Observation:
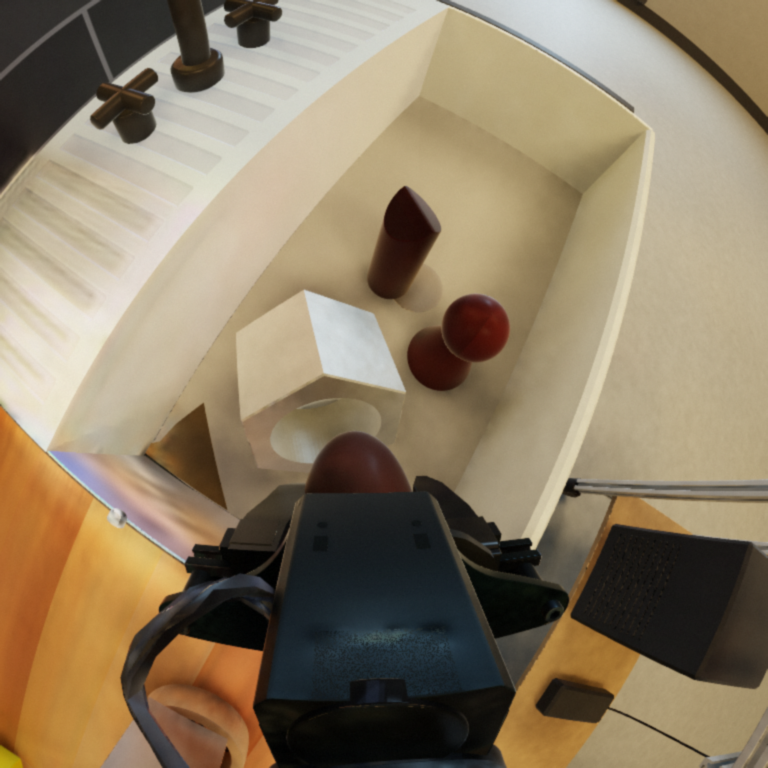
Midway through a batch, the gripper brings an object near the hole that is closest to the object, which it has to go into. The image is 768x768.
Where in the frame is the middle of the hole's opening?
x=326, y=434
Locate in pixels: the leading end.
x=351, y=433
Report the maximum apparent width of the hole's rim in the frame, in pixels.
113
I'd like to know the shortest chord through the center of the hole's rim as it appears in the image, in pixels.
61
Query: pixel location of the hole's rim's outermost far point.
x=334, y=460
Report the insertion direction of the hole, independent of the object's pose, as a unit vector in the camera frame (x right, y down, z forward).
[-0.28, -0.75, 0.60]
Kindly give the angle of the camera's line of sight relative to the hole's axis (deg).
58
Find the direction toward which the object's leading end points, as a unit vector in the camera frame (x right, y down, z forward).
[-0.11, -0.87, 0.48]
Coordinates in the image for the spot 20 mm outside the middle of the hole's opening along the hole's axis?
x=337, y=478
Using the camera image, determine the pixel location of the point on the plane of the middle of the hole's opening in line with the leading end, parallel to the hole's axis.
x=347, y=418
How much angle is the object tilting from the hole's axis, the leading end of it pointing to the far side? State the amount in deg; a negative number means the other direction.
-9
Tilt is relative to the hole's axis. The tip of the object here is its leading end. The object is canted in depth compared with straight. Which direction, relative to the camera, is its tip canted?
Toward the camera
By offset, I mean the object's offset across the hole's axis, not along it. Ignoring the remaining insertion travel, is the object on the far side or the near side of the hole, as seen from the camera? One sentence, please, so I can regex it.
It is on the near side.
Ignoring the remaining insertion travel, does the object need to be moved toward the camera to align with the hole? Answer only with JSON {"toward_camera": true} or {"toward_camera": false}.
{"toward_camera": false}
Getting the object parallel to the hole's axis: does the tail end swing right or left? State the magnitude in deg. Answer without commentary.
10° right
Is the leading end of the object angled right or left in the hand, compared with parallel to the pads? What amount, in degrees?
4° left
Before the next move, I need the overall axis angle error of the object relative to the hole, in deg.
14
